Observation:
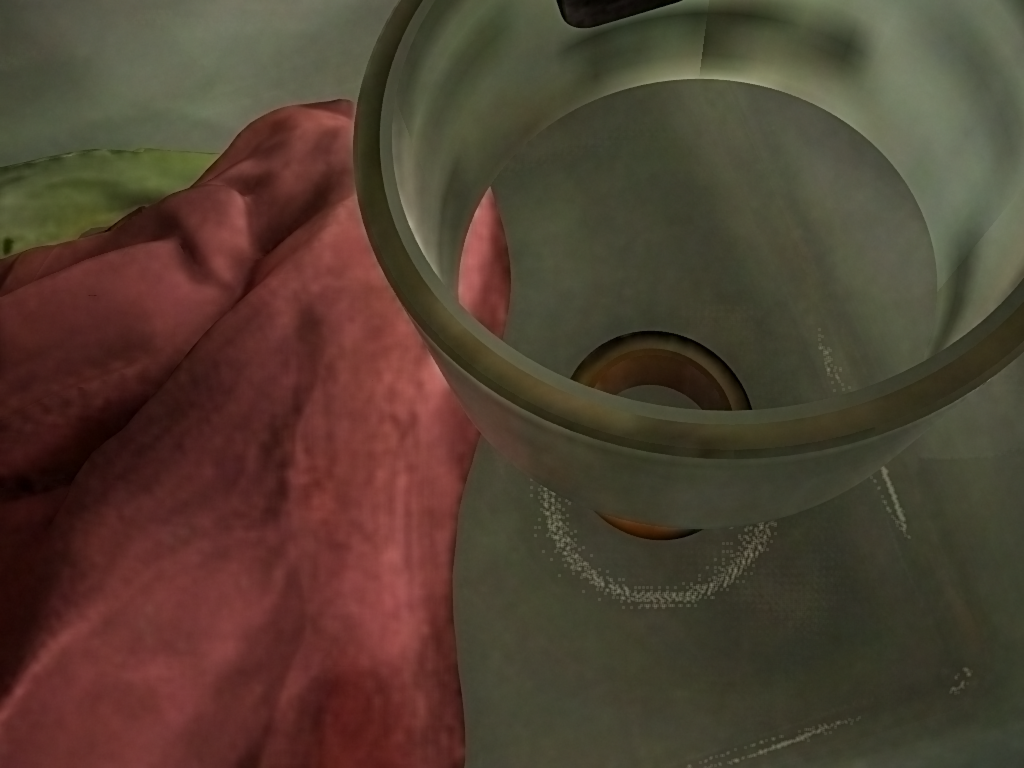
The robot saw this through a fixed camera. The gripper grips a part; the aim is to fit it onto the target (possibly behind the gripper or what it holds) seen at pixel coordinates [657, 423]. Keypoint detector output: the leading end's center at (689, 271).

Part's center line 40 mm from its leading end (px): (714, 127)
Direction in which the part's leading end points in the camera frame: [0.12, 0.32, 0.94]
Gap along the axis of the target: 65.5 mm
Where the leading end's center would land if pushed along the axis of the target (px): (672, 391)
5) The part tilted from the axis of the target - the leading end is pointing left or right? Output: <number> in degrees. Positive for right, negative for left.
-1
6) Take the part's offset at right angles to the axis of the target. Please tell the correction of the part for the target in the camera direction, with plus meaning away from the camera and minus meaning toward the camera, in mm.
-8.2 mm
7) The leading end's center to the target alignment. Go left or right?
Left
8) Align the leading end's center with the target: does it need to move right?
No
